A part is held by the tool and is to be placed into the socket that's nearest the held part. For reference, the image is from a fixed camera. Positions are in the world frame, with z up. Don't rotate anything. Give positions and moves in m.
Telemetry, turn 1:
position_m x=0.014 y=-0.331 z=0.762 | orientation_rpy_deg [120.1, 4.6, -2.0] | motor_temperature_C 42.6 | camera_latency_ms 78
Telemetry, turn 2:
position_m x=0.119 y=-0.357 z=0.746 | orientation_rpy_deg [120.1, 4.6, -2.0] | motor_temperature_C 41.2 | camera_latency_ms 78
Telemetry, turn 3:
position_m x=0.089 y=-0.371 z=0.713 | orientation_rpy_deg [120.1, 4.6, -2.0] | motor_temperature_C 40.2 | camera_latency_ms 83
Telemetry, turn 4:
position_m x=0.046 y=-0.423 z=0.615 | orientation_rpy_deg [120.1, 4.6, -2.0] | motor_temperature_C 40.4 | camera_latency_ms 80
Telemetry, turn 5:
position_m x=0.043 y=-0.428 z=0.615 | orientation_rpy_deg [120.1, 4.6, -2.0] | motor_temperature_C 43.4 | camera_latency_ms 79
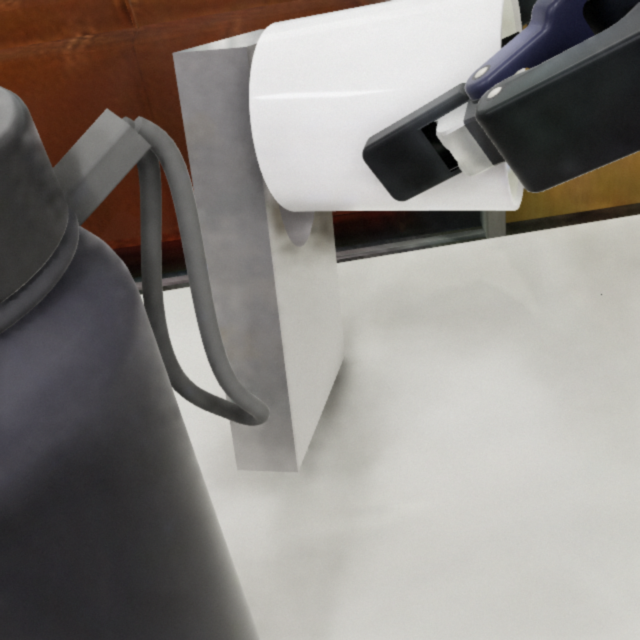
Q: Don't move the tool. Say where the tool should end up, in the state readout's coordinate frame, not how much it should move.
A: x=0.043 y=-0.428 z=0.615
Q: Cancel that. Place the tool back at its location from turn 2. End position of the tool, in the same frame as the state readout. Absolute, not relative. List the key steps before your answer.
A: Now at x=0.043 y=-0.428 z=0.615
Move by x=0.076 y=0.071 z=0.131
x: 0.043 + 0.076 = 0.119
y: -0.428 + 0.071 = -0.357
z: 0.615 + 0.131 = 0.746
So: x=0.119 y=-0.357 z=0.746
